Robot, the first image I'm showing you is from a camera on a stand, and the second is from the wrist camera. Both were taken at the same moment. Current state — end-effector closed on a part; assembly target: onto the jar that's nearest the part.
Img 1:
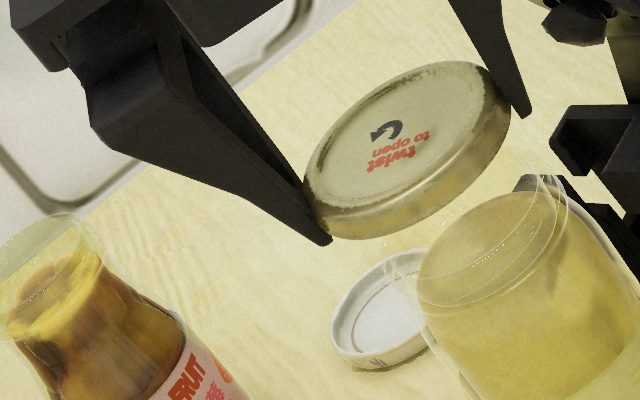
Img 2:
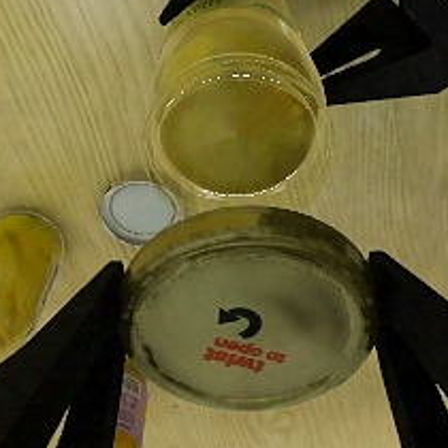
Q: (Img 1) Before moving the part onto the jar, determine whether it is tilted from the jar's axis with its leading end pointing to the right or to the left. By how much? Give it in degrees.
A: Left, 0.4°
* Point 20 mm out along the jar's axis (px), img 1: (420, 158)
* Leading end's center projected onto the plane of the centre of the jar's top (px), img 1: (476, 245)
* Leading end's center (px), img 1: (412, 158)
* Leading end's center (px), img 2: (246, 304)
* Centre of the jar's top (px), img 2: (238, 160)
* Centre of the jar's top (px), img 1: (459, 212)
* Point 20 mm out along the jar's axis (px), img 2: (241, 208)
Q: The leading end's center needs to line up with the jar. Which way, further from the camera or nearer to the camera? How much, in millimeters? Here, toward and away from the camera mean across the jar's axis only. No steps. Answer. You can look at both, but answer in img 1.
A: Further, 17.7 mm
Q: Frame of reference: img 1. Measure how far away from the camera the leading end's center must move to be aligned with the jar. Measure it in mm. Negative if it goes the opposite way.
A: 17.7
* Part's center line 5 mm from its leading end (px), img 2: (247, 323)
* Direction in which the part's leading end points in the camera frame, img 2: [0.01, -0.48, 0.88]
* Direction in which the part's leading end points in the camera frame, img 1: [0.53, 0.69, 0.49]
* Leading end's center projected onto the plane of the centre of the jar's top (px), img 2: (241, 214)
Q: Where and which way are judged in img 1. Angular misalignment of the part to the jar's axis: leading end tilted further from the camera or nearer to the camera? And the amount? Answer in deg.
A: Nearer, 0.1°
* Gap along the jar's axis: 31.6 mm
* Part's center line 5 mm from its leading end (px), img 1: (402, 144)
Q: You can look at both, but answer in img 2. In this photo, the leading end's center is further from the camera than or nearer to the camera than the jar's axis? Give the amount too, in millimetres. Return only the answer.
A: Further, 17.8 mm
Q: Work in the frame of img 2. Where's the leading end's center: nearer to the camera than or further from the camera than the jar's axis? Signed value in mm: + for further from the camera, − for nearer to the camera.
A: 17.8
